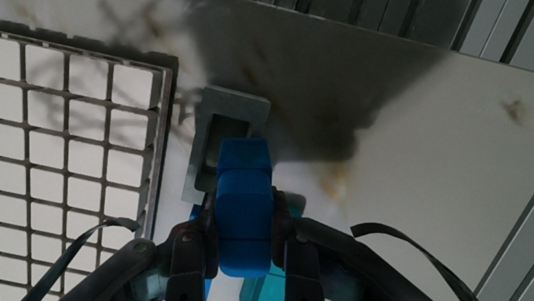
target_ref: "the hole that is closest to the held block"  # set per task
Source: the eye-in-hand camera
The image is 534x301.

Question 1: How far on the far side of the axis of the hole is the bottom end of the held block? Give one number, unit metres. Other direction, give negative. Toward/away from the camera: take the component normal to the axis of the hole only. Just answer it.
+0.009
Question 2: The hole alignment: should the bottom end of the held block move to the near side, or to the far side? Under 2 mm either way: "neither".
near side
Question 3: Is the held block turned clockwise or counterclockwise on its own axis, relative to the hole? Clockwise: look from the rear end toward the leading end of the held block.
counterclockwise
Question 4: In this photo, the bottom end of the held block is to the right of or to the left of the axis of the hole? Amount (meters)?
0.018 m right
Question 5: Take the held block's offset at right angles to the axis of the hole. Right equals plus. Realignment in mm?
-18 mm
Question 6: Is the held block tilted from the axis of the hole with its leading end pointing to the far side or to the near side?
near side
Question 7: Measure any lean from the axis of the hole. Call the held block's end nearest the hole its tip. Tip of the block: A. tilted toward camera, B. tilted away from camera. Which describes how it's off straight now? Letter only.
A
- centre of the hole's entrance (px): (222, 157)
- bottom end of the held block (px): (244, 176)
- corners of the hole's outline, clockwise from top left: (210, 112), (254, 123), (233, 198), (193, 189)
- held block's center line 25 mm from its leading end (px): (244, 199)
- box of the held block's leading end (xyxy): [220, 137, 267, 210]
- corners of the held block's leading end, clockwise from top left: (220, 137), (267, 137), (264, 210), (224, 209)
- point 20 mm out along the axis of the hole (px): (220, 167)
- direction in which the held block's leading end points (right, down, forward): [0.04, -0.39, 0.92]
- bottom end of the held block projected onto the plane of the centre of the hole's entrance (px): (244, 170)
